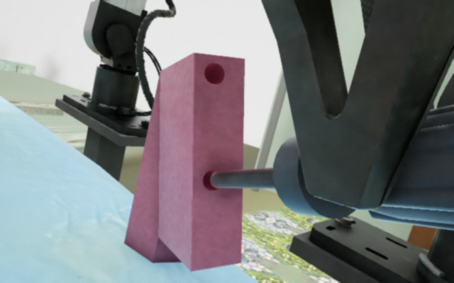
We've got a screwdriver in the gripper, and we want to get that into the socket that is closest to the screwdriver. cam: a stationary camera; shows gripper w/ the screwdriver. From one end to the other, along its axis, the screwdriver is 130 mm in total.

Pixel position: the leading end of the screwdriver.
(215, 179)

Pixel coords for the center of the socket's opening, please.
(213, 180)

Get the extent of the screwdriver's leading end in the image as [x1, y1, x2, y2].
[208, 171, 223, 187]

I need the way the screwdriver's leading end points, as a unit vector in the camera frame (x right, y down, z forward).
[-0.43, 0.11, 0.89]

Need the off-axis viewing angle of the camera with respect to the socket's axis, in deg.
25°

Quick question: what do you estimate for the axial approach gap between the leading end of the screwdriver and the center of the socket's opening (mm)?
2 mm

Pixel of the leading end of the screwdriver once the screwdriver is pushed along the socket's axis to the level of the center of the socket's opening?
(213, 179)

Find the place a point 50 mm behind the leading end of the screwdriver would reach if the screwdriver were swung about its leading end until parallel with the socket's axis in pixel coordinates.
(291, 204)

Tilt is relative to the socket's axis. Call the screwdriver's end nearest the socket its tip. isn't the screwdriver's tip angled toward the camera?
no

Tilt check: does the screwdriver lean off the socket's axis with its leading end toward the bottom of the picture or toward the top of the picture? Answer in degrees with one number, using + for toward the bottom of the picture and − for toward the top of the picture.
8

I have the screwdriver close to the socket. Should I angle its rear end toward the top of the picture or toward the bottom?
Bottom
